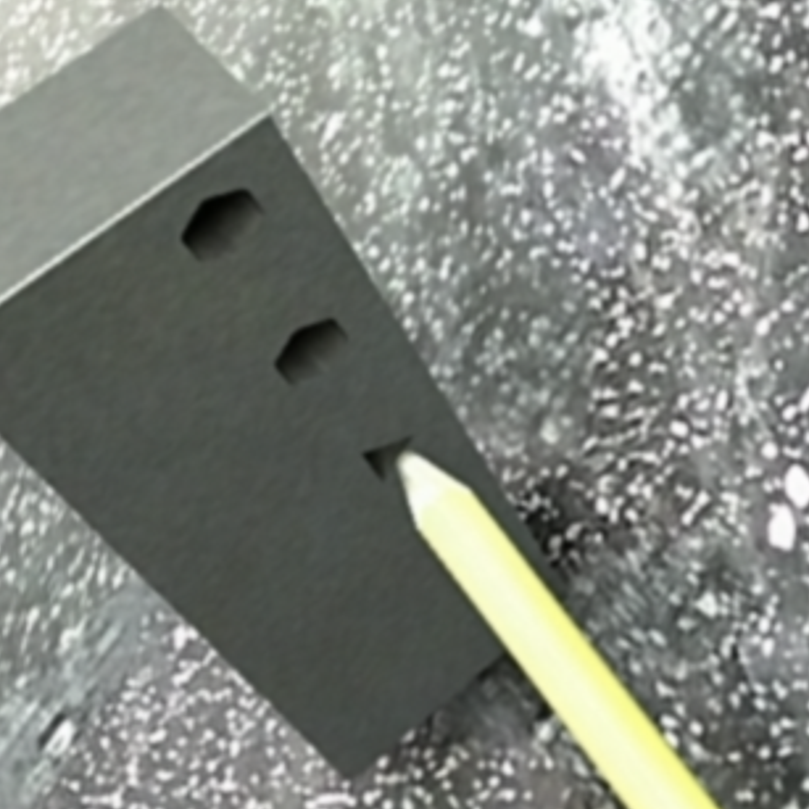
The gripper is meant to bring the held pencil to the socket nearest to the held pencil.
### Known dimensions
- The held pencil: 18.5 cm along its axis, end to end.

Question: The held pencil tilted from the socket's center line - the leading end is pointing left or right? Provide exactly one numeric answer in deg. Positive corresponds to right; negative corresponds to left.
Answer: +4
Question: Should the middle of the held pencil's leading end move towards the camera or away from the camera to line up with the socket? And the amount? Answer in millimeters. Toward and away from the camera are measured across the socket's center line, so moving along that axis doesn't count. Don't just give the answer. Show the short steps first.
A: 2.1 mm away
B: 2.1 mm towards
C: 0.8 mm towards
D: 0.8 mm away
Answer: Leading end at (403, 456), socket at (311, 351)
Gap along the axis ≈ 20.4 mm
Pushed straight in, it lands at (316, 361)
Its miss has a component of 10.6 px away from the camera
Scale that way ≈ 5.11 px/mm
Offset = 10.6 / 5.11 = 2.1 mm
Answer: B
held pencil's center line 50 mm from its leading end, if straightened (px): (651, 727)
